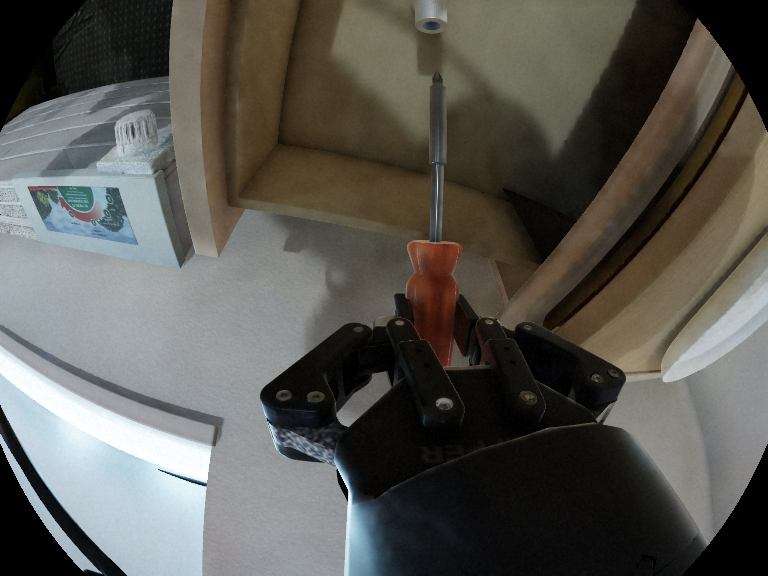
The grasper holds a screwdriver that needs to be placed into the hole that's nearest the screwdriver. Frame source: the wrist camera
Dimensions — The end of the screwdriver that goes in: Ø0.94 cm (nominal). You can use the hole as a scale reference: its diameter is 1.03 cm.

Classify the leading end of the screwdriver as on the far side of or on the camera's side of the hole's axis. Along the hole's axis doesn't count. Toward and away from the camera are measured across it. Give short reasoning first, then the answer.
Leading end at (437, 71), hole at (431, 25)
Gap along the axis ≈ 29.8 mm
Pushed straight in, it lands at (435, 32)
Its miss has a component of 6.1 px away from the camera
Scale that way ≈ 0.84 px/mm
Offset = 6.1 / 0.84 = 7.3 mm
Final answer: far side
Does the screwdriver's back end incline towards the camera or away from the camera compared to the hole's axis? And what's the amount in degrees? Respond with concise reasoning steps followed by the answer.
If it were straight, the screwdriver would be seen about 64° from end-on
It's seen about 60° from end-on
Its back end leans 64 - 60 = 4° towards the camera, so its leading end points away from the camera
Final answer: towards, 4°
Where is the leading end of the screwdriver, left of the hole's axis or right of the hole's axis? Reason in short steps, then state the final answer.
Leading end at (437, 71), hole at (431, 25)
Gap along the axis ≈ 29.8 mm
Pushed straight in, it lands at (435, 32)
Its miss has a component of 3.8 px right
Scale that way ≈ 1.7 px/mm
Offset = 3.8 / 1.7 = 2.2 mm
Final answer: right
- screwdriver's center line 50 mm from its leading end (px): (437, 148)
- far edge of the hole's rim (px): (431, 30)
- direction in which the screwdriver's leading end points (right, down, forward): [0.02, -0.97, -0.24]
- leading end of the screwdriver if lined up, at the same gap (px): (433, 66)
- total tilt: 4°
